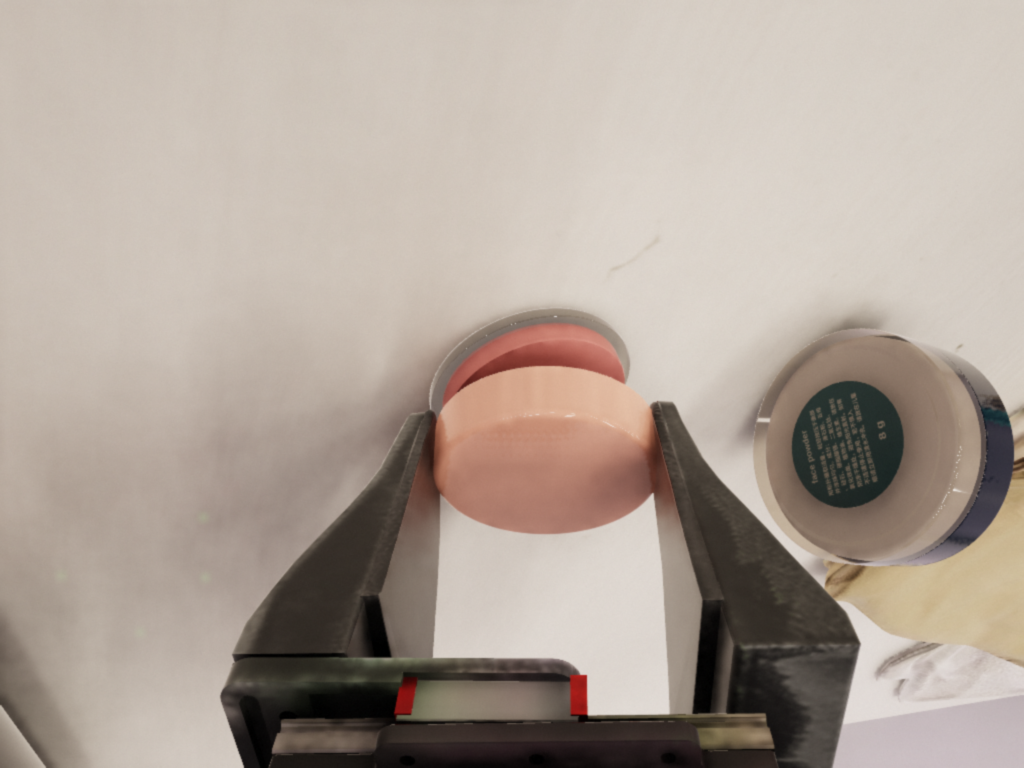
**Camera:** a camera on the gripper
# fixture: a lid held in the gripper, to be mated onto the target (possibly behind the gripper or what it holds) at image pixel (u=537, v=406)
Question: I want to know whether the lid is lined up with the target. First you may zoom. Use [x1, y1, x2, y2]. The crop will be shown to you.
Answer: [350, 270, 670, 590]
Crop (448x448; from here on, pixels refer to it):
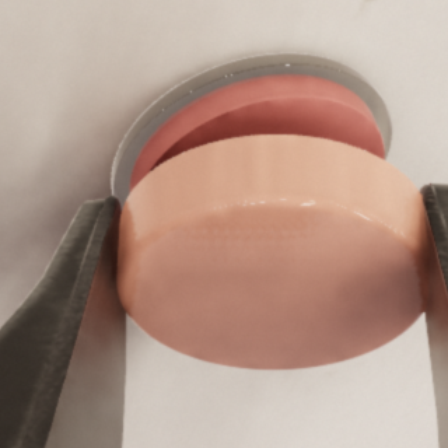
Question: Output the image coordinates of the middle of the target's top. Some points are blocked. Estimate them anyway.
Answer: (263, 190)
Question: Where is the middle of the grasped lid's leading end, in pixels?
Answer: (273, 232)
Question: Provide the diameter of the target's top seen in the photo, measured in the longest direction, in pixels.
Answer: 259 px
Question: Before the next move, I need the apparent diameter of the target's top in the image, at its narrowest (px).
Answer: 155 px
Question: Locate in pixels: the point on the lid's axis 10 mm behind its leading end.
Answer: (274, 279)
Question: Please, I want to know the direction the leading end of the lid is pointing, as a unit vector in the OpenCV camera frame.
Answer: [0.01, -0.78, 0.63]
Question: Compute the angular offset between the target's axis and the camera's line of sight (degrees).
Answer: 53.0°
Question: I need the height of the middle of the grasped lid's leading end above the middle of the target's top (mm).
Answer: 10 mm
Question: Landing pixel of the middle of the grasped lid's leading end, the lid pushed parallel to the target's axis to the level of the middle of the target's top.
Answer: (259, 192)
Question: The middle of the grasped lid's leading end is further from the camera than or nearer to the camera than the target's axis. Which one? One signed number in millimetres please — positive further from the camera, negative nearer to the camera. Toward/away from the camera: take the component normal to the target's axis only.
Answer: 0
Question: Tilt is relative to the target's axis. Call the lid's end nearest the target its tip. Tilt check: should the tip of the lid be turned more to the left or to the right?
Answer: left
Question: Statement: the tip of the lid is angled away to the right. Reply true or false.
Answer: true
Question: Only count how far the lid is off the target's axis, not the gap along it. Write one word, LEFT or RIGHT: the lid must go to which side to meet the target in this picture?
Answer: RIGHT
